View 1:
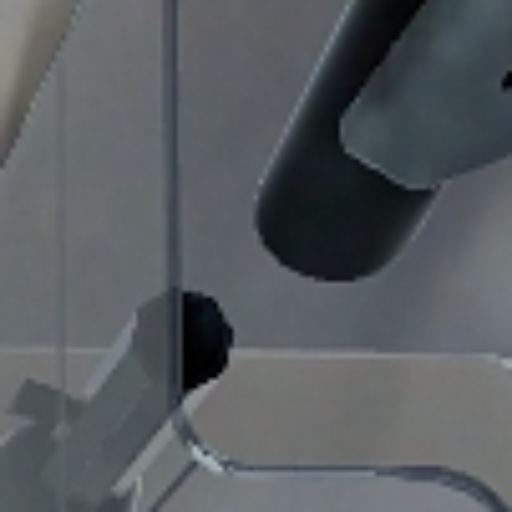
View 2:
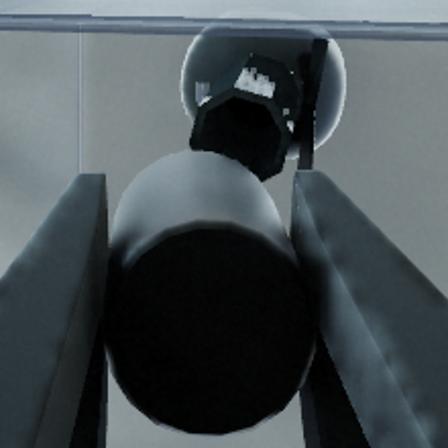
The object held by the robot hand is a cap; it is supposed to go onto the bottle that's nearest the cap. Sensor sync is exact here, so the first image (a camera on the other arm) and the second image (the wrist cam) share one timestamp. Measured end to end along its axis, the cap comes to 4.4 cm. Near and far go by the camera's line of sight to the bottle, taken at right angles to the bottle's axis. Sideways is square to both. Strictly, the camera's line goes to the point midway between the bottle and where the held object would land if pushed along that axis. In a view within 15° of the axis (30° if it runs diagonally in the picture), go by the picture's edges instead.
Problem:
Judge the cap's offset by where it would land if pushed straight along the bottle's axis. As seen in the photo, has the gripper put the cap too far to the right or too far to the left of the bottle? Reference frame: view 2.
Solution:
It has put it too far to the left.
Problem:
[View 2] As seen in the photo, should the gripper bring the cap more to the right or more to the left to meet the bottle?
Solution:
It should bring it more to the right.
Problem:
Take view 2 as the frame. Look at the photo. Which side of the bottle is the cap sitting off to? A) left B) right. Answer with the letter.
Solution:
A
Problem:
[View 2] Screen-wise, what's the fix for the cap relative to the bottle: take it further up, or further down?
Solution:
Take it further up on the screen.
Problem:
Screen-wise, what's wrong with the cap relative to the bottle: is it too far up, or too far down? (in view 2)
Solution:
It's too far down on the screen.
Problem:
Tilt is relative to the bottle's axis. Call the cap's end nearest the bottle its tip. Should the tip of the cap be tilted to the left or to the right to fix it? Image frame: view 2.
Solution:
The tip should be tilted to the right.
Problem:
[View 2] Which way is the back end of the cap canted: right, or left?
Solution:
It's canted right.
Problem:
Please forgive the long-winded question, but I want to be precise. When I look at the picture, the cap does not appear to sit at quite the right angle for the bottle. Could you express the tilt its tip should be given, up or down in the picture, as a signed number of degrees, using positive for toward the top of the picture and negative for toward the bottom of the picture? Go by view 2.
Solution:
+5°
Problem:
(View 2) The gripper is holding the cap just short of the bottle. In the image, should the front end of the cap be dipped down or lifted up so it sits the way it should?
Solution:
up
